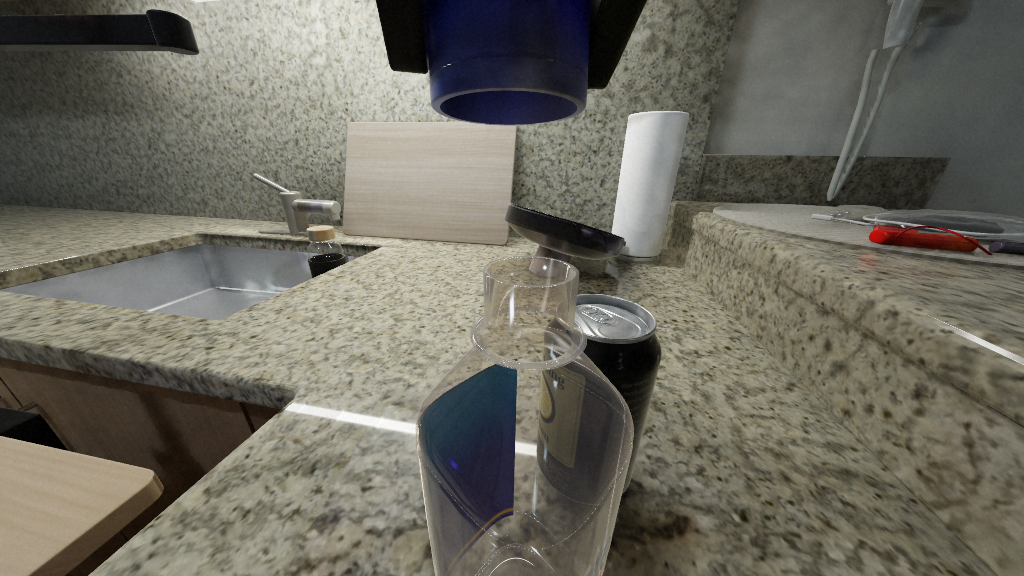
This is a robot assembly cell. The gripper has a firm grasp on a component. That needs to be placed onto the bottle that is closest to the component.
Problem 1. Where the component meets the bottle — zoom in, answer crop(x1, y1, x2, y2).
crop(350, 0, 780, 430)
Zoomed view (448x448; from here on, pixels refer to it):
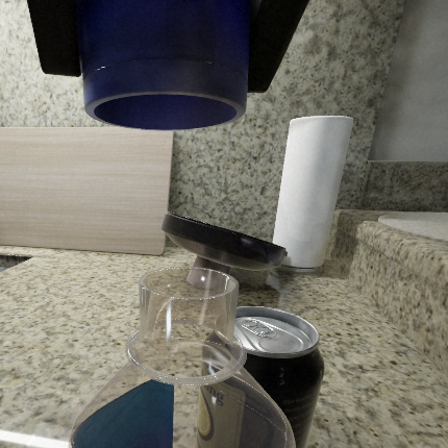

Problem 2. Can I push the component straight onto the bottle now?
No. Swing the component's rear end 5° to the near side, pivoting on its bottom. Move the component 6.1 mm right and 5.5 mm to the far side. Then push it straight on.
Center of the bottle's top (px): (188, 281)
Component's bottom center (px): (165, 115)
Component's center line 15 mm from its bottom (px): (165, 22)
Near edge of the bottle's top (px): (189, 300)
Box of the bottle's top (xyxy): [138, 266, 239, 300]
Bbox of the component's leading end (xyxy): [84, 90, 246, 131]
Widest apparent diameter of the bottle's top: 101 px
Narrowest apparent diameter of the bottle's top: 34 px
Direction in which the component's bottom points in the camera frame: [0.00, 0.95, 0.30]
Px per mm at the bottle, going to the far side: 1.3
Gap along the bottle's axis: 35.9 mm
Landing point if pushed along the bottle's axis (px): (163, 288)
